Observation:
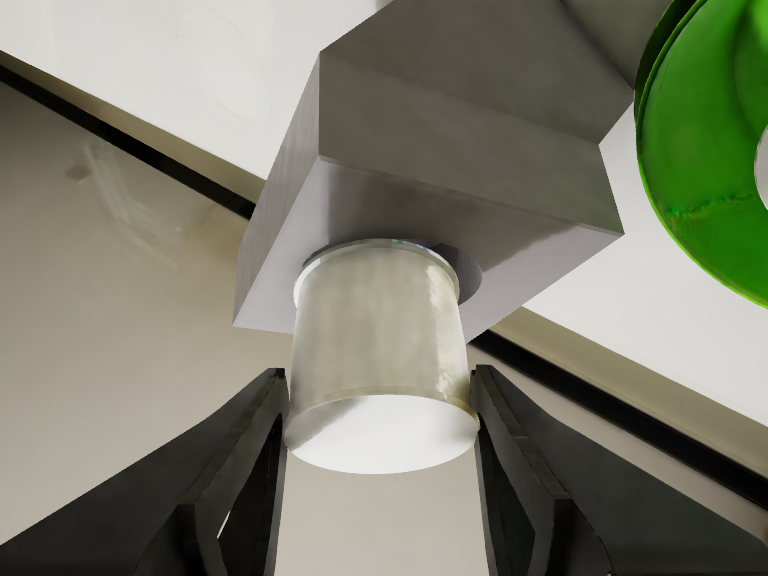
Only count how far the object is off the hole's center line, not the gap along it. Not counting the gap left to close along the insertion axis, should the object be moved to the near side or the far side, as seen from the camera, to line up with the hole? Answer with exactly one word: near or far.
far

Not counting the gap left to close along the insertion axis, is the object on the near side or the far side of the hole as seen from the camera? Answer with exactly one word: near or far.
near

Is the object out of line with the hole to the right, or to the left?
left

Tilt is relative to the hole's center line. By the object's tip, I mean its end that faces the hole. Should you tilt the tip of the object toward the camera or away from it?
toward
